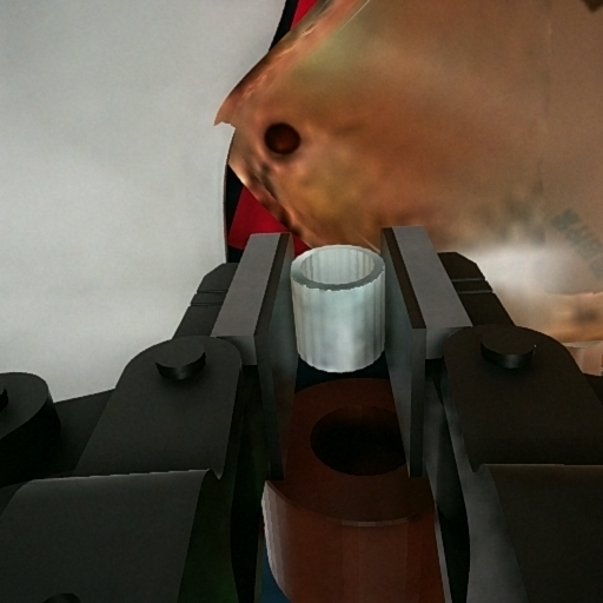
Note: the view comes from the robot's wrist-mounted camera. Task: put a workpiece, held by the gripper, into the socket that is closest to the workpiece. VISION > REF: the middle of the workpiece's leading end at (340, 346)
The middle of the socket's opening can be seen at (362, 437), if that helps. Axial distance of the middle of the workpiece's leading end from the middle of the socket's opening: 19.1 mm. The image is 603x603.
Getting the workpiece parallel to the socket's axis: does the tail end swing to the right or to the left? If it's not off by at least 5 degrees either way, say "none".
none
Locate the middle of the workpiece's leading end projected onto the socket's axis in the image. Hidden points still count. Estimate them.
(361, 351)
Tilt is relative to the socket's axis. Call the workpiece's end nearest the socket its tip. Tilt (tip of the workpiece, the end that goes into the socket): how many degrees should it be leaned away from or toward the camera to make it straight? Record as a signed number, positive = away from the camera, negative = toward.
-5.7°
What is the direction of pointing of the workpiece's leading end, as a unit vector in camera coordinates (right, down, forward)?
[0.07, 0.84, 0.53]
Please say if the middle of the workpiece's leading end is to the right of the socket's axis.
No
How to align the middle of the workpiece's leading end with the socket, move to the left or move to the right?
Right
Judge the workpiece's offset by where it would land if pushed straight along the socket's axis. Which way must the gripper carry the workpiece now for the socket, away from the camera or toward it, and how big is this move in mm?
Toward the camera, 2 mm.
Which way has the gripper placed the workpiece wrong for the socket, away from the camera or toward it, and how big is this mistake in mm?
Away from the camera, 2 mm.
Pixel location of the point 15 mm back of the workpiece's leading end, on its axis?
(337, 273)
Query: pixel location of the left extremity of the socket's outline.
(309, 437)
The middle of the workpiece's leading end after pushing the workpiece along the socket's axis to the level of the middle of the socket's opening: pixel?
(343, 431)
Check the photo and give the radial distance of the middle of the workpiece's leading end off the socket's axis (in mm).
4 mm
